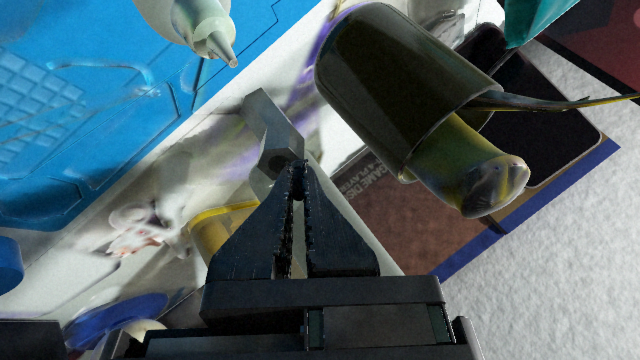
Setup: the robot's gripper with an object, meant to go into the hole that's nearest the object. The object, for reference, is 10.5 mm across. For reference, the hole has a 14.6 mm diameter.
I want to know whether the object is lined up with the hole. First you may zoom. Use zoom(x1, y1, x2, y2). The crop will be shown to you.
zoom(250, 110, 360, 220)
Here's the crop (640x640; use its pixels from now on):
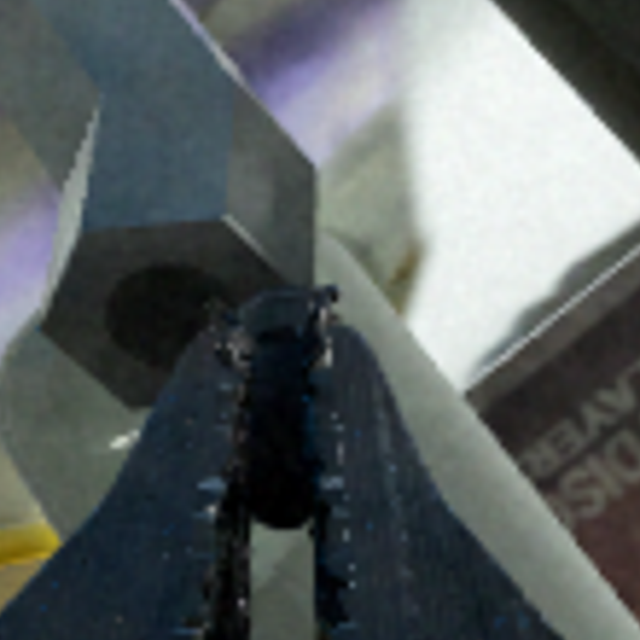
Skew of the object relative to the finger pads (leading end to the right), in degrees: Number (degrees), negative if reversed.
1
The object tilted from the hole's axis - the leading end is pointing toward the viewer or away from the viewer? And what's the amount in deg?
10 degrees away
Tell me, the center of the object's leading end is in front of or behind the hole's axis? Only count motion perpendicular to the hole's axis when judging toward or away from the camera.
In front
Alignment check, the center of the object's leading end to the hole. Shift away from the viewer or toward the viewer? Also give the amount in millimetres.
8.3 mm away
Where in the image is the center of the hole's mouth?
[175, 319]
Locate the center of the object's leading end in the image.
[288, 331]
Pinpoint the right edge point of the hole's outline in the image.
[246, 324]
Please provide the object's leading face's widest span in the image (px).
108
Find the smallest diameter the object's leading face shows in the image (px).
92
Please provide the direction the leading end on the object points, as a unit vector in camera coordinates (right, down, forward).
[-0.03, -0.55, 0.84]
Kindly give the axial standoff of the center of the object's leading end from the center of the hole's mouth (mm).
10.2
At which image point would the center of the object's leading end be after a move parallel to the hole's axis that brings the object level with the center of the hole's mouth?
[290, 265]
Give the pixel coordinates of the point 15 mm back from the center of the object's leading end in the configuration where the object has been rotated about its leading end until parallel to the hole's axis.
[284, 439]
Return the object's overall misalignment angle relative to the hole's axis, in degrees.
10
